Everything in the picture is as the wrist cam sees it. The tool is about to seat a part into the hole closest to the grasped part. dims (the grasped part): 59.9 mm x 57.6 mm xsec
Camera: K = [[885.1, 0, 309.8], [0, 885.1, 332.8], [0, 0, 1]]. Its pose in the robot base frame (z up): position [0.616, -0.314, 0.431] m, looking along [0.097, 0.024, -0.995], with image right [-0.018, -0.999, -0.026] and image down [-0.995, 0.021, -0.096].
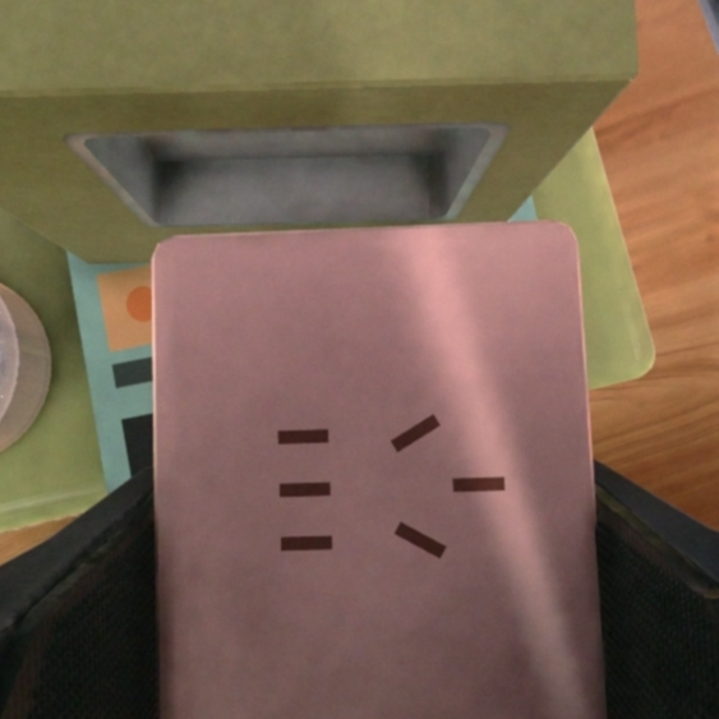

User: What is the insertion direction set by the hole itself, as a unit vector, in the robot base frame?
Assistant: [1.00, 0.00, 0.00]
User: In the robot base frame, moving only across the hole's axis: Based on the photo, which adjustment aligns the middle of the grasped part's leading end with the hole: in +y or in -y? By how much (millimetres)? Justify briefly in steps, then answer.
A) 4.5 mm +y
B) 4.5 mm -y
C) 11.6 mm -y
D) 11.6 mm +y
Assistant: Move right ≈ -11.4 mm, along [0.00, -1.00, -0.01]
Move away from the camera ≈ 15.1 mm, along [0.00, 0.01, -1.00]
y: -11.4 × -1.0 + 15.1 × 0.01 = 11.6 mm
Answer: D
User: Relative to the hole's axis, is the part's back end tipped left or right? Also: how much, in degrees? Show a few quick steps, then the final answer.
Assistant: Leading end at [359, 262]
50 mm back along its center line: [371, 563]
If it were straight, that would be at [366, 562]
The difference has a component of 4.3 px right
At about 6.12 px/mm, that's 4.3 / 6.12 = 0.7 mm
Its back end leans asin(0.7 / 50) = 1° that way, so its leading end points left
Answer: right, 1 degree
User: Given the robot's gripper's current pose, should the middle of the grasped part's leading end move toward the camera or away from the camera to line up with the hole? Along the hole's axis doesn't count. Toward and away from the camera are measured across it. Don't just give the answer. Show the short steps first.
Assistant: Leading end at [359, 262], hole at [294, 185]
Gap along the axis ≈ 17.6 mm
Pushed straight in, it lands at [357, 160]
Its miss has a component of 23.1 px toward the camera
Scale that way ≈ 1.53 px/mm
Offset = 23.1 / 1.53 = 15.1 mm
Answer: away
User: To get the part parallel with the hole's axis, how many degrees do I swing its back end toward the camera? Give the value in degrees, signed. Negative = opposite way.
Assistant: -1
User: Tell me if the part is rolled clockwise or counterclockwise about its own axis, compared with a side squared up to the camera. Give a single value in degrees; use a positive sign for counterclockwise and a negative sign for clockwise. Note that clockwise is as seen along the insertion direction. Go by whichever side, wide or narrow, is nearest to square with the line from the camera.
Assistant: -1
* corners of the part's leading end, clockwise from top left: [151, 232], [576, 214], [504, 283], [213, 294]
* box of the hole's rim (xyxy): [77, 126, 495, 225]
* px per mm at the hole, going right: 5.3
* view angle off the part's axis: 79 degrees
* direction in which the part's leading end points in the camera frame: [-0.03, -0.99, 0.11]
